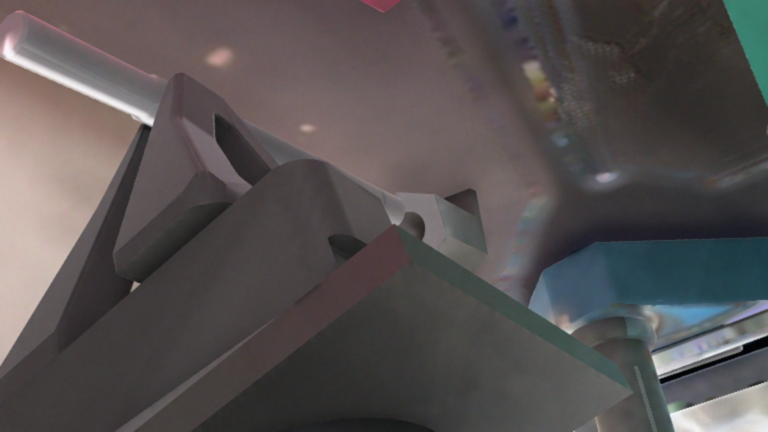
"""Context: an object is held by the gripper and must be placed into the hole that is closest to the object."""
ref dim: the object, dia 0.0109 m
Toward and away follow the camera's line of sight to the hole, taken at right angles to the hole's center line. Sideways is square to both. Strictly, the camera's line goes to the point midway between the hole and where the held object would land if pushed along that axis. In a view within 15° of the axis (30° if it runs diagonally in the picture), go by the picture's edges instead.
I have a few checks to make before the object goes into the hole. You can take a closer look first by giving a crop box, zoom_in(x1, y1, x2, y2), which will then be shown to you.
zoom_in(360, 160, 520, 320)
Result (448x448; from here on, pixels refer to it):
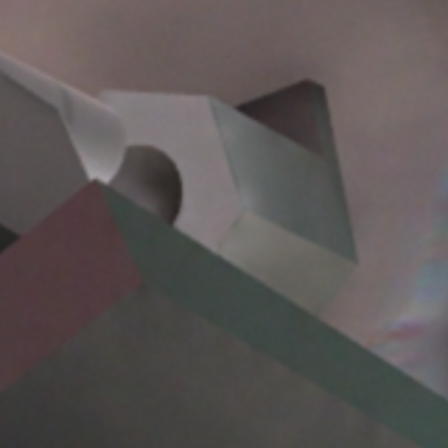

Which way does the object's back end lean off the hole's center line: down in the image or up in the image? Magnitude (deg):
0°

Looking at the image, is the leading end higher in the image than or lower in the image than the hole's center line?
Higher

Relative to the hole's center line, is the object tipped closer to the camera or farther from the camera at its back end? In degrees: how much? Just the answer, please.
Closer, 1°

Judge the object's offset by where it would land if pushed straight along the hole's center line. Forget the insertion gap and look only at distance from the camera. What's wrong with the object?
Too close to the camera.

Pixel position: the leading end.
(88, 149)

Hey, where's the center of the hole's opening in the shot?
(133, 199)

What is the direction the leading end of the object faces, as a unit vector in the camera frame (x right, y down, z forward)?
[0.53, 0.24, 0.81]

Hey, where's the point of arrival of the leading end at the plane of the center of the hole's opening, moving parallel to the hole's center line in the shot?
(190, 197)

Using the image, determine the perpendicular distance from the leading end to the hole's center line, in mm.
8 mm
